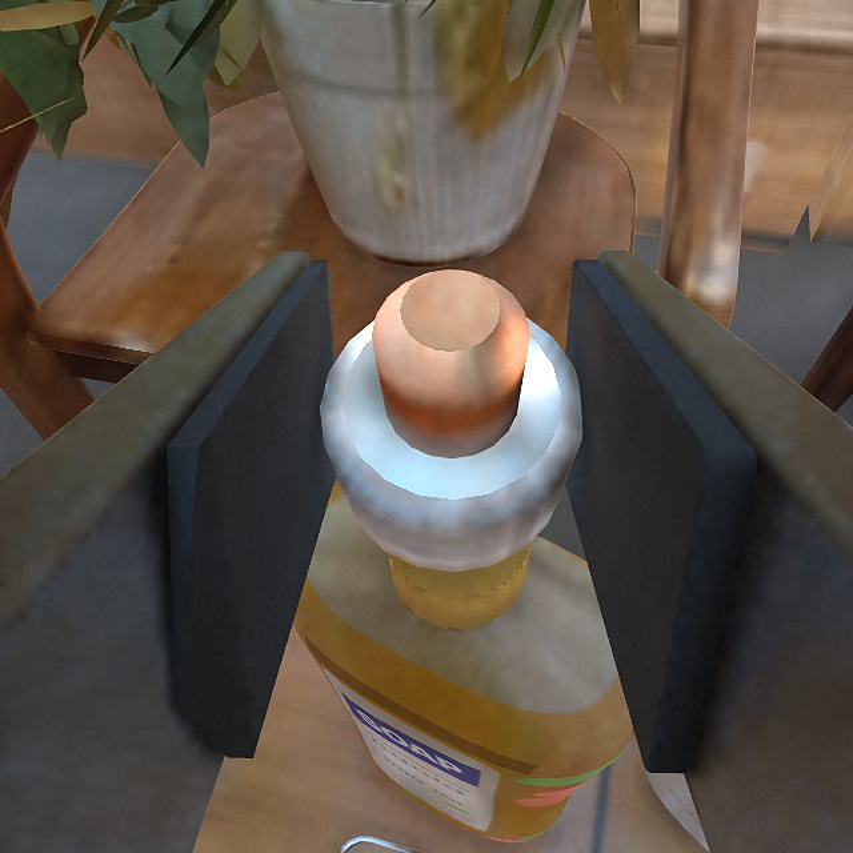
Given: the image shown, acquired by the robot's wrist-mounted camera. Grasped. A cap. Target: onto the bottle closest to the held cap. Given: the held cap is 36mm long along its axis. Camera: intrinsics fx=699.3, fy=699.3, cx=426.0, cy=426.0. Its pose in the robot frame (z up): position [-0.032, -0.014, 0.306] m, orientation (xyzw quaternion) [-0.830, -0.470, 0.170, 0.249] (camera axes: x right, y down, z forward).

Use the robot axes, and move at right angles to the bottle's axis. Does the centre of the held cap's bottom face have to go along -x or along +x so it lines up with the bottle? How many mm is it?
-x, 1 mm
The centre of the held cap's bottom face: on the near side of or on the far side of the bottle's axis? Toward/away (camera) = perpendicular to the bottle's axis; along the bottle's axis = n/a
Near side
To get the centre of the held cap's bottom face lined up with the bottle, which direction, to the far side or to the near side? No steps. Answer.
Far side
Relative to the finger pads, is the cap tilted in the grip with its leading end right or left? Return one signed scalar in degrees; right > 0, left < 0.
1
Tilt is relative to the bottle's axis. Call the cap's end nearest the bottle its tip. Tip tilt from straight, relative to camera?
9° away from the camera.
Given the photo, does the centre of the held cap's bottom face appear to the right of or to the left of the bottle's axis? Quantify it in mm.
Left, 1 mm
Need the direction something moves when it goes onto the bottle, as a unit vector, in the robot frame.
[0.00, 0.00, -1.00]
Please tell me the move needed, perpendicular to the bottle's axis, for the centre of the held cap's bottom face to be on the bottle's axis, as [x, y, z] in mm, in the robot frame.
[-1.2, 1.4, 0.0]
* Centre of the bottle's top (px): (457, 524)
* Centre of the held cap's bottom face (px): (452, 461)
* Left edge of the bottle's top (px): (382, 526)
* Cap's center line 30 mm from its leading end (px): (450, 344)
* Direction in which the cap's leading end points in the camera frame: [0.04, 0.44, 0.90]
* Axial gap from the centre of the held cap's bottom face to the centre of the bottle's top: 23 mm
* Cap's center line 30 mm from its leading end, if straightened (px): (447, 309)
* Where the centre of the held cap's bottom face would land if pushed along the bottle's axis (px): (454, 534)
